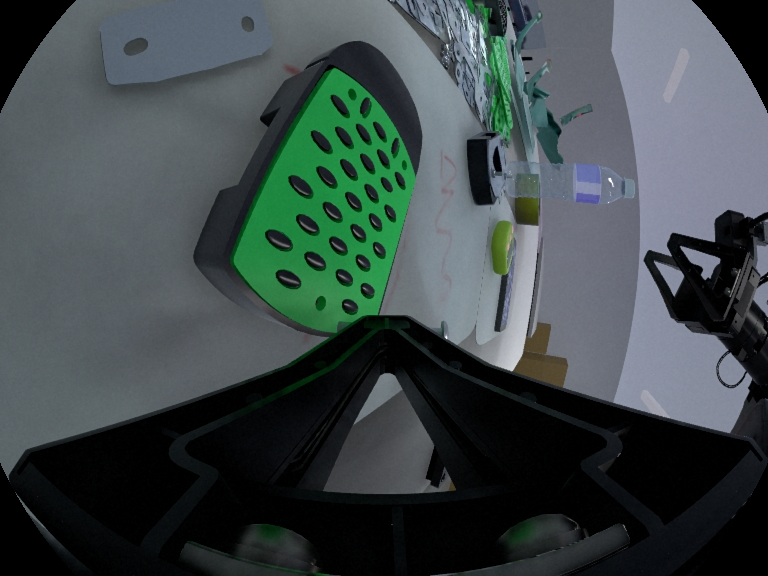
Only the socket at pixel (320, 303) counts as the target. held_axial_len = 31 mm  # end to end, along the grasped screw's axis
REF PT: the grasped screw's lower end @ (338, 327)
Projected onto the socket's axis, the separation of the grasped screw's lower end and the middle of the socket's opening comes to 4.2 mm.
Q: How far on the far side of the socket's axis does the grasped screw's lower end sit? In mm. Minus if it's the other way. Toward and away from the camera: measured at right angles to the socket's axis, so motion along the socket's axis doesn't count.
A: +5.4
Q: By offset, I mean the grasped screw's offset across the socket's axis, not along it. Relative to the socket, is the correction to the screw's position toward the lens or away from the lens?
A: Toward the lens
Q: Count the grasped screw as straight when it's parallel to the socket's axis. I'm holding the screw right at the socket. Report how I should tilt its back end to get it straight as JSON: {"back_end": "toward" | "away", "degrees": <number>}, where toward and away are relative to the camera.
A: {"back_end": "toward", "degrees": 23}
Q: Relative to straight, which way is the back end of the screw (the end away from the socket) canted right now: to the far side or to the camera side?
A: Far side
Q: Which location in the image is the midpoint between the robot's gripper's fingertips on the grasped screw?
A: (390, 331)
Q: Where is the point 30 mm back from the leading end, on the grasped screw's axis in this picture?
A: (444, 335)
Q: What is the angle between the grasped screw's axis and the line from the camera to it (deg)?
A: 74°
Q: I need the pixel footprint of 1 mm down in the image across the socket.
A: 3.5
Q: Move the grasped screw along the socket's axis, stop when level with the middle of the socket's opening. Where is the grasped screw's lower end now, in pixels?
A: (328, 324)
